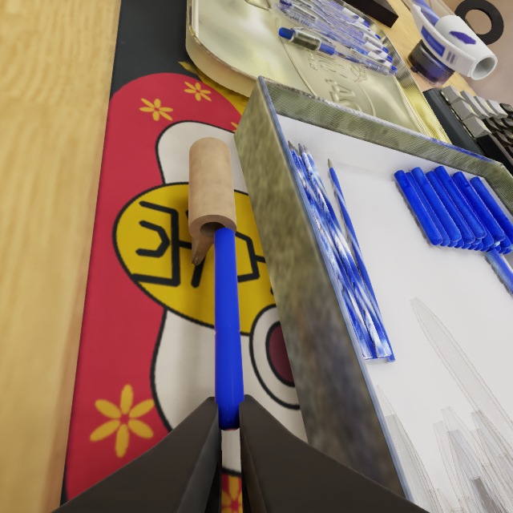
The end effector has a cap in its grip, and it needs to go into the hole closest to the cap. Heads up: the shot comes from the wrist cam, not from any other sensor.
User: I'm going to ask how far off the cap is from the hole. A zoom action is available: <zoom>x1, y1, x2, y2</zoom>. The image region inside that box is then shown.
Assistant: <zoom>180, 190, 310, 320</zoom>
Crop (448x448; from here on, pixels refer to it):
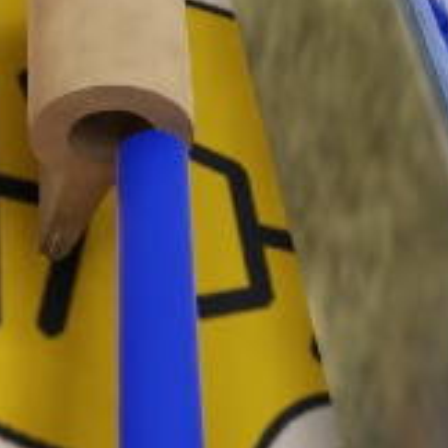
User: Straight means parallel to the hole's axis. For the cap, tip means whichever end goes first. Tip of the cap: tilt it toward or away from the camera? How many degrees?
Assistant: Toward, 5°
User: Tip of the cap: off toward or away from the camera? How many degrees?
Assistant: Away, 5°
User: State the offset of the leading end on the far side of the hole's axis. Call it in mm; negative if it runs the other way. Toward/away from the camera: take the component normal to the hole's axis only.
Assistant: 2
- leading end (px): (152, 152)
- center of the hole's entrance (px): (112, 138)
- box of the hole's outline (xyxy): [67, 110, 157, 164]
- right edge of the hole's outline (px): (157, 136)
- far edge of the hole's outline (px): (114, 164)
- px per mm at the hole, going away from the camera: 6.8
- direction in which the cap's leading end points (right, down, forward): [-0.08, -0.78, 0.62]
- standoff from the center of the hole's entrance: 0 mm
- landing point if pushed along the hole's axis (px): (151, 148)
